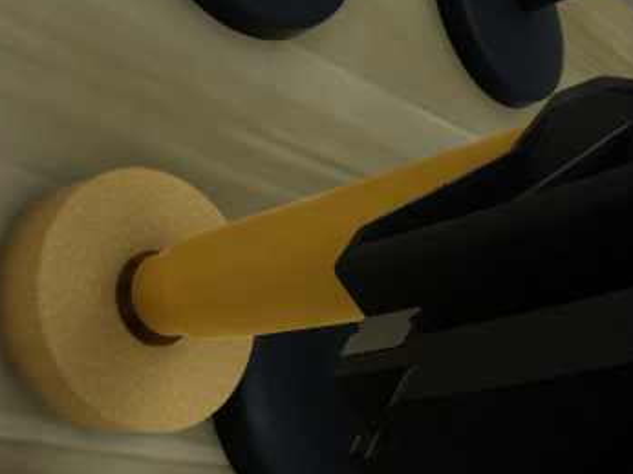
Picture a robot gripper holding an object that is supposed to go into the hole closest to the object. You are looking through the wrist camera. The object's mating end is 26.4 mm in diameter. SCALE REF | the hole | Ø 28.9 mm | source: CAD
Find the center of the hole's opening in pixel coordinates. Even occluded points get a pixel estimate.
(156, 298)
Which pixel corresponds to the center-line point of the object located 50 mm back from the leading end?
(281, 270)
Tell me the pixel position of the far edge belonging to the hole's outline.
(193, 291)
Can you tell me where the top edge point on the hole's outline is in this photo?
(147, 250)
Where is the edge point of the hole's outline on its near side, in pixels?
(116, 305)
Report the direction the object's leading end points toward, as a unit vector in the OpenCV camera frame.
[-0.75, 0.34, 0.57]
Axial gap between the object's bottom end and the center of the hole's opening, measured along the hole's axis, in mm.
1.9 mm
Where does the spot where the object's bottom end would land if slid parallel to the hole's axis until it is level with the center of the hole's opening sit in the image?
(160, 295)
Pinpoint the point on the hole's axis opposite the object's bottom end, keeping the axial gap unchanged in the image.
(160, 297)
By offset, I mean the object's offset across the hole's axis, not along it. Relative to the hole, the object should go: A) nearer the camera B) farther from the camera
A
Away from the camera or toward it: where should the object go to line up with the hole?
Toward it
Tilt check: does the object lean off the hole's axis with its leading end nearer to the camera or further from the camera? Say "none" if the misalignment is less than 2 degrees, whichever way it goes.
none
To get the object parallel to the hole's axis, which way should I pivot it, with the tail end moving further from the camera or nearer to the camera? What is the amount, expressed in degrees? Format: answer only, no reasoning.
0 degrees
